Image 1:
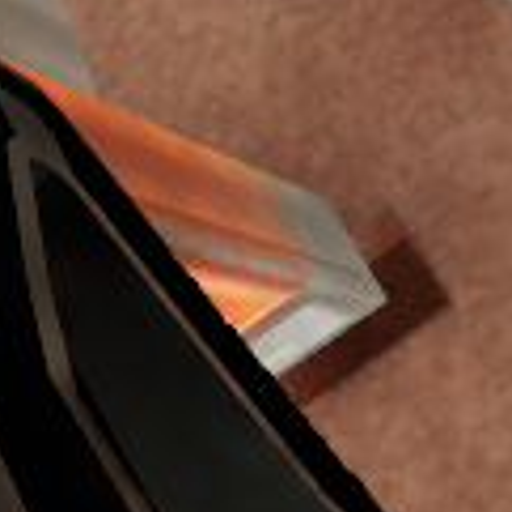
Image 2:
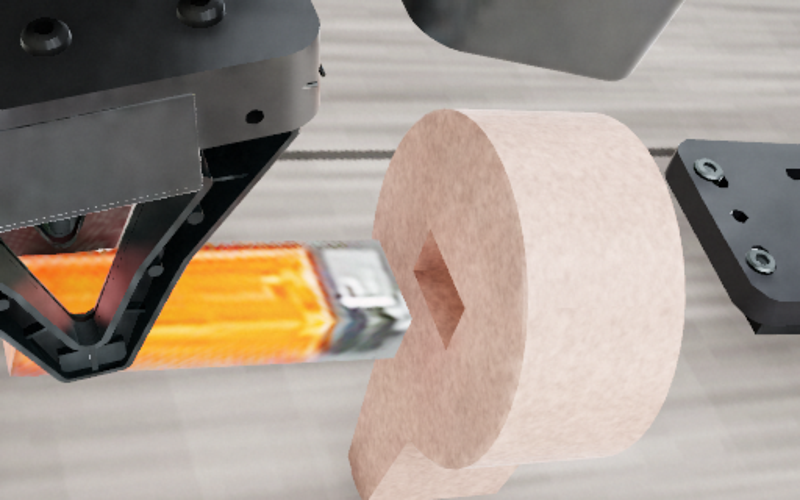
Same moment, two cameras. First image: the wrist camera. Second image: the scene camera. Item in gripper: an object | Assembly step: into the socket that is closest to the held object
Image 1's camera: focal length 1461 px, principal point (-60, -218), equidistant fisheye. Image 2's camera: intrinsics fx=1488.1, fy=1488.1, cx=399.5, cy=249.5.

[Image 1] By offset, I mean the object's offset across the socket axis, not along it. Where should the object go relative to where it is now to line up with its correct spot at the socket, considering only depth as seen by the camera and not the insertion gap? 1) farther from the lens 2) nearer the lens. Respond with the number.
2

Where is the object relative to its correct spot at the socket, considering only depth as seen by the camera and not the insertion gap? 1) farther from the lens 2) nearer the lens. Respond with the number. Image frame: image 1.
1

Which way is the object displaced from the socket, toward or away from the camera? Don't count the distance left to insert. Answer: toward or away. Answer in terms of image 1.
away

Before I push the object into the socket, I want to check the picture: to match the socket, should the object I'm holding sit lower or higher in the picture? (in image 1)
higher

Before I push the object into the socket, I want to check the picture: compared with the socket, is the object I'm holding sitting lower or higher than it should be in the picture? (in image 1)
lower
